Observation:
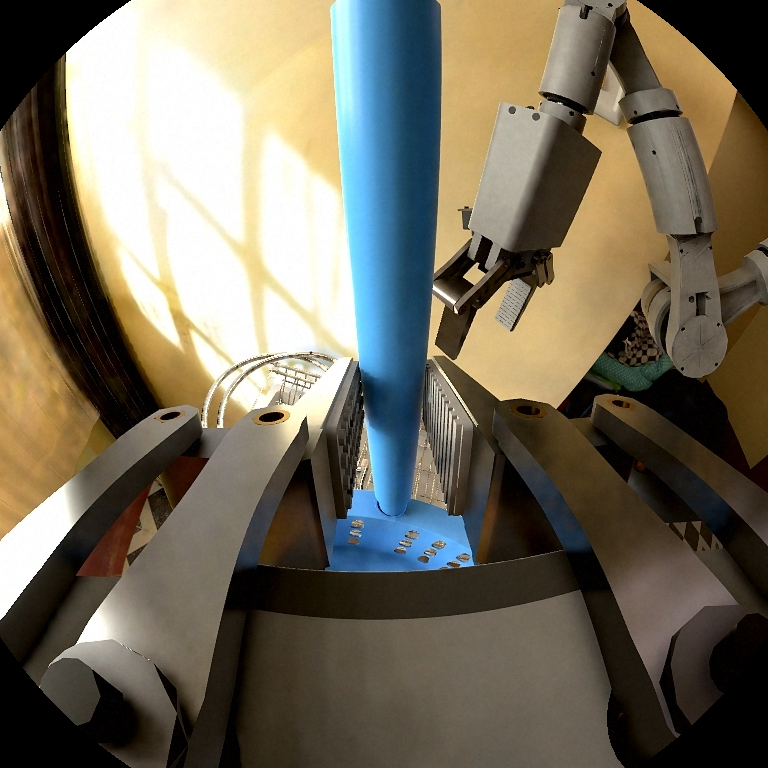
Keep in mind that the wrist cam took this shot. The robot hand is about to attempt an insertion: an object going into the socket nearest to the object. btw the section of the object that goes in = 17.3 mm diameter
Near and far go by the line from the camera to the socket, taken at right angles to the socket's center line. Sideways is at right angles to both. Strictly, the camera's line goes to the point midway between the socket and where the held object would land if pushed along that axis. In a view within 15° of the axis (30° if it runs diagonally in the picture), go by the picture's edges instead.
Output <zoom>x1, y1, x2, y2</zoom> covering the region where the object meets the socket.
<zoom>370, 450, 470, 550</zoom>
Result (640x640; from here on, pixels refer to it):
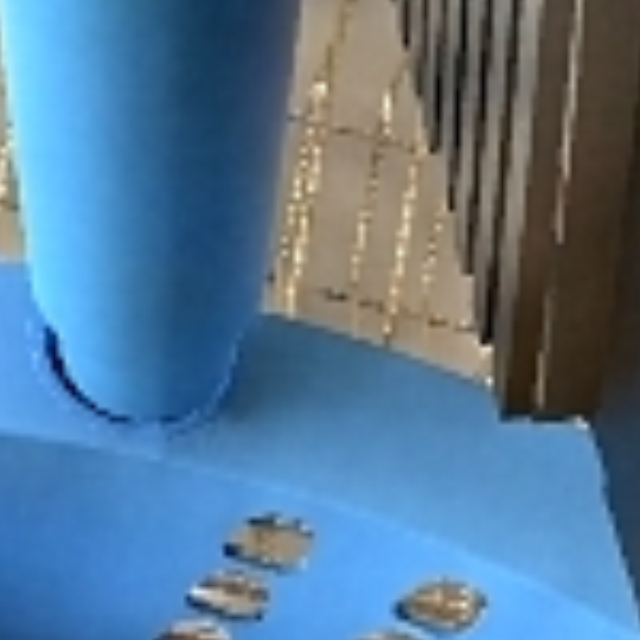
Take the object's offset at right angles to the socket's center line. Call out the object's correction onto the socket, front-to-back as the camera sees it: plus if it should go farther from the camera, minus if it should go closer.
+1.5 mm
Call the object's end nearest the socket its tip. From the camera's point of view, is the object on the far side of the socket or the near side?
The near side
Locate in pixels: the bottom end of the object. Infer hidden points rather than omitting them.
(149, 341)
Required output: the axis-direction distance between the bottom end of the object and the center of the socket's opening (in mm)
2.0 mm
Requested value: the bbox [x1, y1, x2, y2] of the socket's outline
[44, 242, 239, 423]
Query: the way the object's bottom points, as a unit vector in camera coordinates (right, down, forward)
[0.03, 0.69, 0.72]
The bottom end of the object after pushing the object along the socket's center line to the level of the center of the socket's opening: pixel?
(145, 348)
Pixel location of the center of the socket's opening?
(142, 331)
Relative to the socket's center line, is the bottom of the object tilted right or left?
Right
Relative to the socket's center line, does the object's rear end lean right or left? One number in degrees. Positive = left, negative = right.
+9.8
